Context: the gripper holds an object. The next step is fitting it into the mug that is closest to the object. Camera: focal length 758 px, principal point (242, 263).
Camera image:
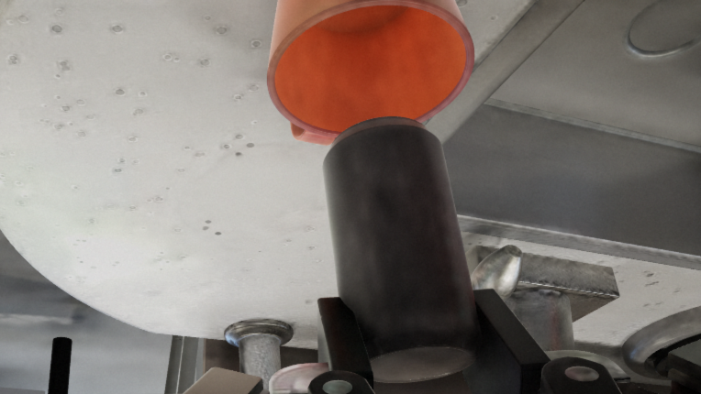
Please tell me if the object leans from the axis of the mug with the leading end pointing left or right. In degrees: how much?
2° left
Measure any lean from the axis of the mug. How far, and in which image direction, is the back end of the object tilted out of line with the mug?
2° to the right
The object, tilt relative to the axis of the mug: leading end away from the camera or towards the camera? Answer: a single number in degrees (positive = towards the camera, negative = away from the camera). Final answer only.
2
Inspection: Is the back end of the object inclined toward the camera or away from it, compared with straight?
The back end is inclined 2° away from the camera.
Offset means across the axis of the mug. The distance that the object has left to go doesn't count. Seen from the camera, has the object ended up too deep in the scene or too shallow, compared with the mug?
Too shallow
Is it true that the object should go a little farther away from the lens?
Yes
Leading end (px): (379, 146)
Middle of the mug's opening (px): (369, 78)
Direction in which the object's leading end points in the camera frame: [-0.06, -0.90, 0.44]
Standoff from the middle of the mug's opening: 35.2 mm
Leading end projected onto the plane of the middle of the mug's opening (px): (364, 35)
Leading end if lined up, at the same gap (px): (383, 184)
